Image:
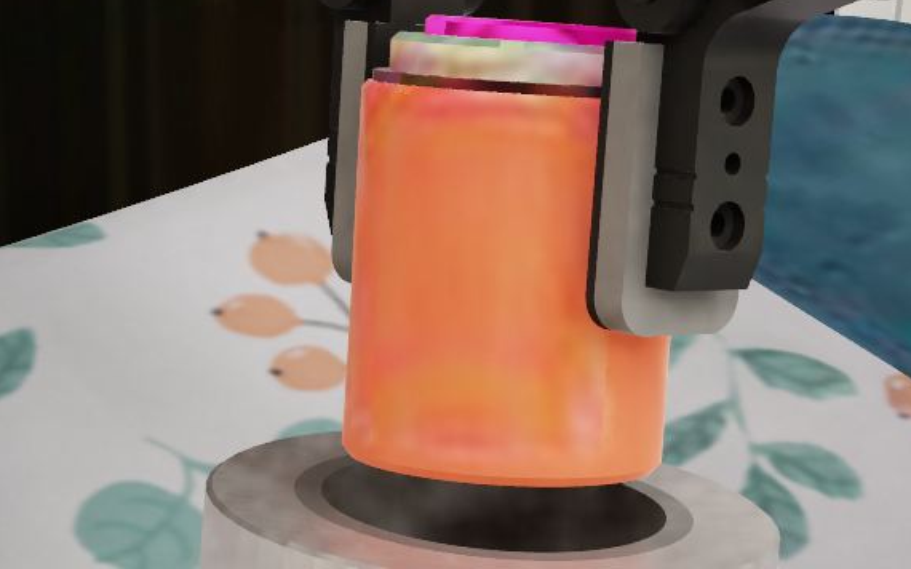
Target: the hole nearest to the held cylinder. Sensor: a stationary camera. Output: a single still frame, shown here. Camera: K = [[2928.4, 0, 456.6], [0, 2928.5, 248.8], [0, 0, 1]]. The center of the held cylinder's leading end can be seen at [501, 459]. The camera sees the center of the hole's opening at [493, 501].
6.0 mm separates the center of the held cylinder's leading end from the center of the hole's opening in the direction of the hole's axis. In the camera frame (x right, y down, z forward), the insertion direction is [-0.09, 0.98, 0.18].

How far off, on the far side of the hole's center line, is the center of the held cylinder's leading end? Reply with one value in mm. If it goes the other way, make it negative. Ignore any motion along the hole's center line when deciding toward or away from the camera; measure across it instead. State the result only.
0
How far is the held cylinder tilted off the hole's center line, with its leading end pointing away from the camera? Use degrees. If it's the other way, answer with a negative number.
-5
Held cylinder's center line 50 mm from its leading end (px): [524, 96]
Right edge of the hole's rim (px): [668, 518]
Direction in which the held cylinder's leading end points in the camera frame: [-0.06, 0.99, 0.09]
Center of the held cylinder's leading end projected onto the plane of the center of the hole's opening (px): [497, 500]
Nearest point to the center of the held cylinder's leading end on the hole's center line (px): [497, 459]
